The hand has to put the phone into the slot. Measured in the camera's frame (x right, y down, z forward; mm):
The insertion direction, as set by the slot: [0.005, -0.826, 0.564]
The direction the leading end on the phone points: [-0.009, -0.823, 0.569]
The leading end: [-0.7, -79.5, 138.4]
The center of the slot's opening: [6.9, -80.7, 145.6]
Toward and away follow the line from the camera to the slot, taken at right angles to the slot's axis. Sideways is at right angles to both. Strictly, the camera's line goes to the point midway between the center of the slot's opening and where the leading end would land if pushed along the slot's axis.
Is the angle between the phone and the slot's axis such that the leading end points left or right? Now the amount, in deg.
left, 1°

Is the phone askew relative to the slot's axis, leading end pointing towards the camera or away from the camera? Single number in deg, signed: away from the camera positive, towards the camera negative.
0

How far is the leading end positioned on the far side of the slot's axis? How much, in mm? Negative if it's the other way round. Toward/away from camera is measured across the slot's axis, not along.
-5

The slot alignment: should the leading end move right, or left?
right
